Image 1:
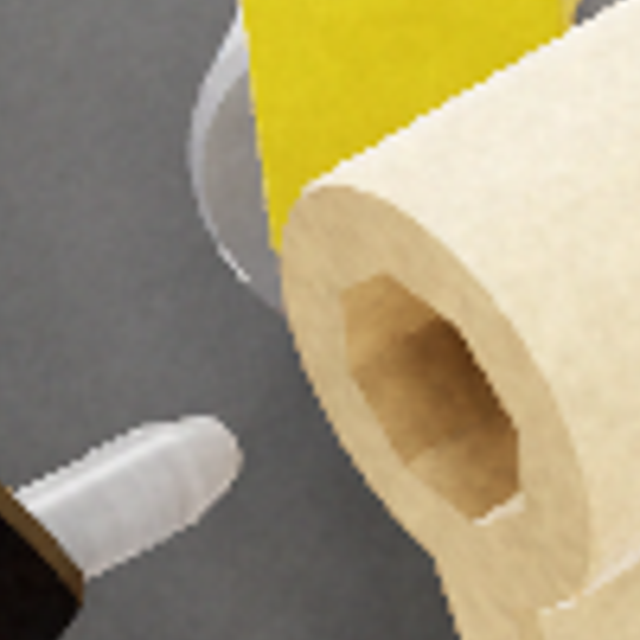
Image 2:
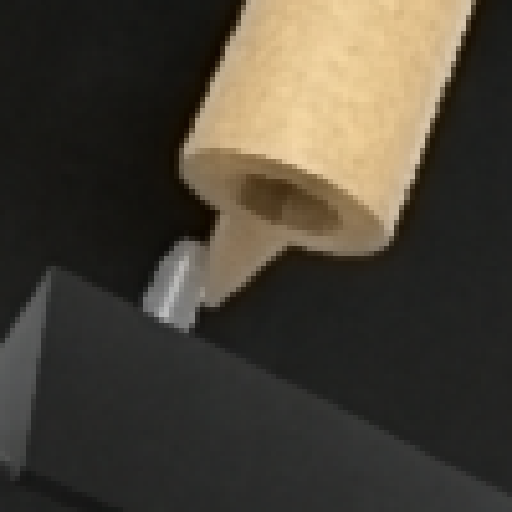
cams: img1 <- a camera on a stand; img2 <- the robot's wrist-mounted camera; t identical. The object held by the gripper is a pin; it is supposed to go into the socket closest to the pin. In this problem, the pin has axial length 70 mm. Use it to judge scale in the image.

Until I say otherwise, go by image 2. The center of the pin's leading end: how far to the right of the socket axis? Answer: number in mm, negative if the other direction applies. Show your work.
Leading end at (194, 245), socket at (283, 204)
Gap along the axis ≈ 9.0 mm
Pushed straight in, it lands at (221, 180)
Its miss has a component of 66.2 px to the left
Scale that way ≈ 8.19 px/mm
Offset = 66.2 / 8.19 = 8.1 mm
Final answer: -8.1
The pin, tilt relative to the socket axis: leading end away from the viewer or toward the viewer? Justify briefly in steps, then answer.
If it were straight, the pin would be seen about 74° from end-on
It's seen about 70° from end-on
Its rear end leans 74 - 70 = 4° toward the viewer, so its leading end points away from the viewer
Final answer: away
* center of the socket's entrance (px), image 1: (430, 399)
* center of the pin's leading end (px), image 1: (224, 445)
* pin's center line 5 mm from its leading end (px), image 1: (151, 483)
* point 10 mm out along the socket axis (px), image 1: (289, 488)
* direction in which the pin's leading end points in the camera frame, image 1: [0.78, -0.40, 0.48]
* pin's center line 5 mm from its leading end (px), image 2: (180, 282)
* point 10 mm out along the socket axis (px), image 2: (254, 277)
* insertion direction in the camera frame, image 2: [0.36, -0.92, 0.12]
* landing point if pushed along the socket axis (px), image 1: (348, 368)
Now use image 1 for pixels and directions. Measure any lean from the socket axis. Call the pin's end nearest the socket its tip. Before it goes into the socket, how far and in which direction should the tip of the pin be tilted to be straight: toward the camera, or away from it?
2° toward the camera
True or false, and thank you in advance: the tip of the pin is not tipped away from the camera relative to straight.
False
